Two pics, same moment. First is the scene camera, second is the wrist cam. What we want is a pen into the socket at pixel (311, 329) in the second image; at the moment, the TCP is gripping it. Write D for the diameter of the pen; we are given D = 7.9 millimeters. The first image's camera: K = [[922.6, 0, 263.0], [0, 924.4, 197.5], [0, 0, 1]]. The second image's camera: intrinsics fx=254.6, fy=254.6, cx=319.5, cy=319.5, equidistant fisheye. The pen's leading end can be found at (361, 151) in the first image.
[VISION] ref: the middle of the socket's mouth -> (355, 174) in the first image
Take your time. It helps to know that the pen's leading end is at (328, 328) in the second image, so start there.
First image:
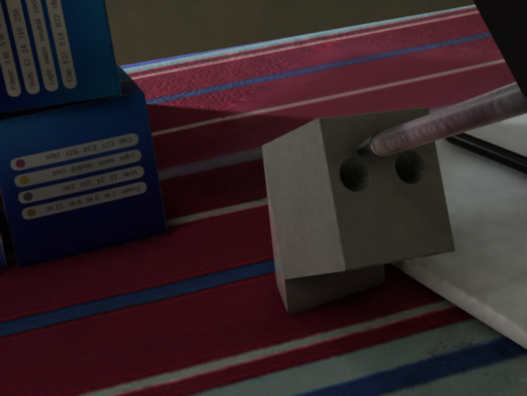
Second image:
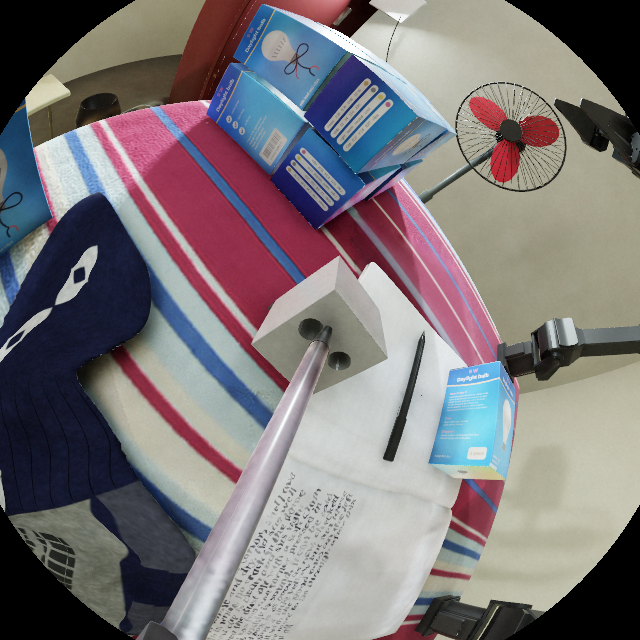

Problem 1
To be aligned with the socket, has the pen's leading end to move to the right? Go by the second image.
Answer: no
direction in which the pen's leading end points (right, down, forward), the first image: [-0.26, 0.07, 0.96]
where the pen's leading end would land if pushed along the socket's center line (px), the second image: (328, 327)

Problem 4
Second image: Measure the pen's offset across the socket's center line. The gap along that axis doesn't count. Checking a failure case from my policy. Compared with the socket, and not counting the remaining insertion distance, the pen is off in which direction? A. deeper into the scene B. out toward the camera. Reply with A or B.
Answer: B

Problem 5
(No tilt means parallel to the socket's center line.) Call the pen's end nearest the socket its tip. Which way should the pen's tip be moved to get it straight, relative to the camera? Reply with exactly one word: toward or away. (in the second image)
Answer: toward
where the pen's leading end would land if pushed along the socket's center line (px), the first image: (360, 151)
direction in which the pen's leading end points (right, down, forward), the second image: [0.23, -0.42, 0.88]
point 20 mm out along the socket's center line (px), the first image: (386, 163)
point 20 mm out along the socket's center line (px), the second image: (303, 358)
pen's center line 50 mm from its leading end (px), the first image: (427, 129)

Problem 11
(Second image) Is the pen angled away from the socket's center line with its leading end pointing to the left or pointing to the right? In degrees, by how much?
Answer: right, 8 degrees

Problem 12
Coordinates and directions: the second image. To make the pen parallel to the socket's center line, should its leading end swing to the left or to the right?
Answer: left
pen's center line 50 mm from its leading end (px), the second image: (289, 413)

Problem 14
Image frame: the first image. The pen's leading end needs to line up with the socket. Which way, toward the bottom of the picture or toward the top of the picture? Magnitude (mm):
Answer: down, 6.3 mm

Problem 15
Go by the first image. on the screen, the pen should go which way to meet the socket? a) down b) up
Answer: a
